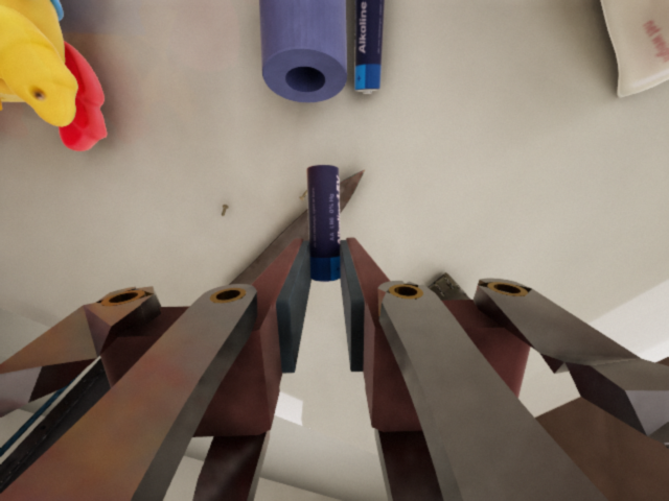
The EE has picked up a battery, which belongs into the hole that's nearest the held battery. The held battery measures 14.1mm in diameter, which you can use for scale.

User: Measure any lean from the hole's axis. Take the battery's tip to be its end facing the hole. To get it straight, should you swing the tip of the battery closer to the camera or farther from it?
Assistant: farther

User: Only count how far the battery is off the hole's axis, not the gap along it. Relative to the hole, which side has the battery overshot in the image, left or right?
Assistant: Right

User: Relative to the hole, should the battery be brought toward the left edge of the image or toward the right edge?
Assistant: It should be brought toward the left edge.
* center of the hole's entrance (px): [305, 80]
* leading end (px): [322, 167]
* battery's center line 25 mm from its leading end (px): [324, 226]
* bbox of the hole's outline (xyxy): [285, 66, 325, 92]
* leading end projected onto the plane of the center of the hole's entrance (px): [320, 82]
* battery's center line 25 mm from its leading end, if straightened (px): [324, 226]
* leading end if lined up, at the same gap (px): [308, 167]
